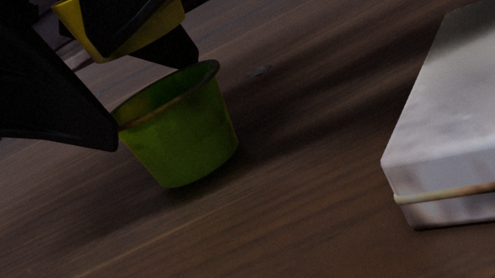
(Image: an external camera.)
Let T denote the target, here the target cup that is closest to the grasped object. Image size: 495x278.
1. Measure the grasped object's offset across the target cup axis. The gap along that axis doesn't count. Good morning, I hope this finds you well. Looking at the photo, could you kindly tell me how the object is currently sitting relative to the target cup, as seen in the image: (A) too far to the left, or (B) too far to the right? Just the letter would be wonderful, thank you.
B
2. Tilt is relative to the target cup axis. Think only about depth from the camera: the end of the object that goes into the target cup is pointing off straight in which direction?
Away from the camera
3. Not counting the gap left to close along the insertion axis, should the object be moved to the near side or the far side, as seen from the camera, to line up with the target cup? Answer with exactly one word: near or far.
near
